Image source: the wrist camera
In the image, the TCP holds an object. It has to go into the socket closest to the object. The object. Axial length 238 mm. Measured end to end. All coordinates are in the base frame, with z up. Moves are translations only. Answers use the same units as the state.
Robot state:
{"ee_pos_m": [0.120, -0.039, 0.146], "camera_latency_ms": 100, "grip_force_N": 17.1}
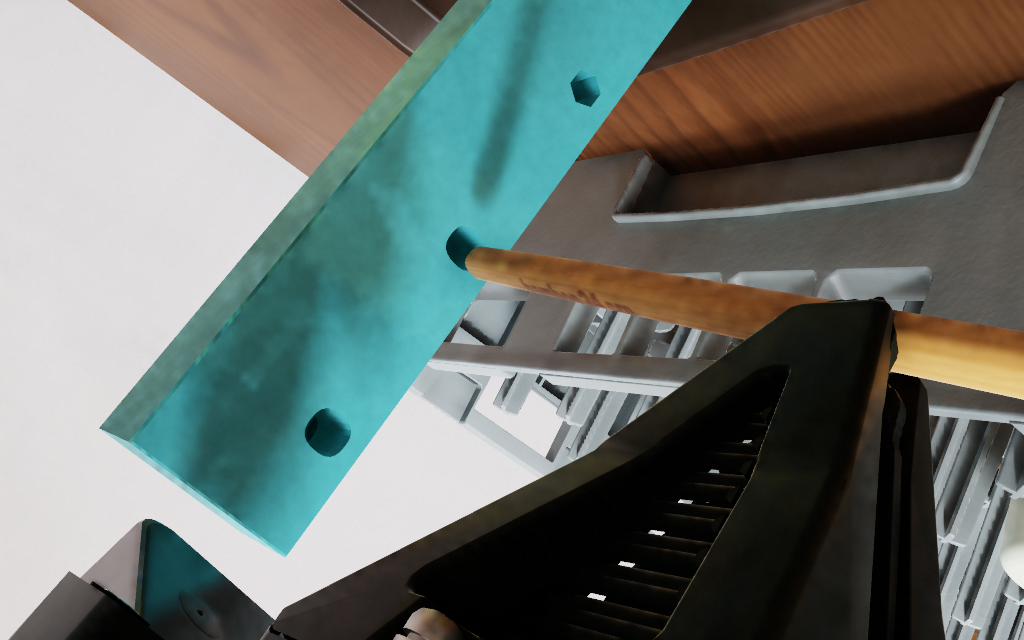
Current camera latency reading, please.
100 ms
